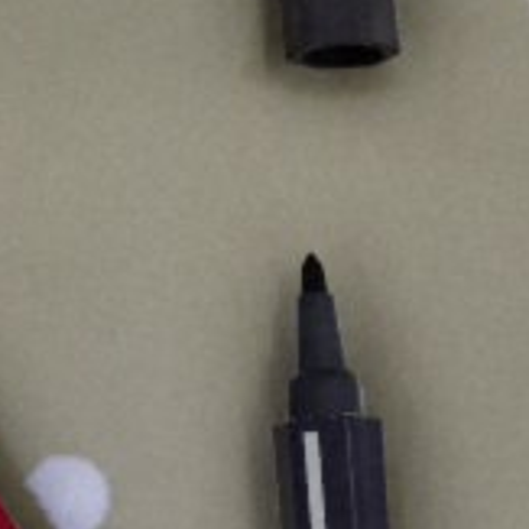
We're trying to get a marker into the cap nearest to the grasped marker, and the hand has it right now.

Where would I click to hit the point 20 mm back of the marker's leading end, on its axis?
(328, 443)

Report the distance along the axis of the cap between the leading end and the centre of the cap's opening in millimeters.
21.3 mm

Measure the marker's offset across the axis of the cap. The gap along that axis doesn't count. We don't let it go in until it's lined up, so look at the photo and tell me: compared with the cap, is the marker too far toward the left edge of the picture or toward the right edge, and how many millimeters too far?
Toward the left edge, 5.1 mm

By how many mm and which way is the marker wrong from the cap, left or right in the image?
5.1 mm left

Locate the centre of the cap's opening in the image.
(342, 56)

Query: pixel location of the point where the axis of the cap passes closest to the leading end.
(361, 250)

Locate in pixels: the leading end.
(310, 252)

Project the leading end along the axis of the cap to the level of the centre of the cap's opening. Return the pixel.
(291, 58)

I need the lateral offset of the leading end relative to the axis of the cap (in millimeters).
5.1 mm
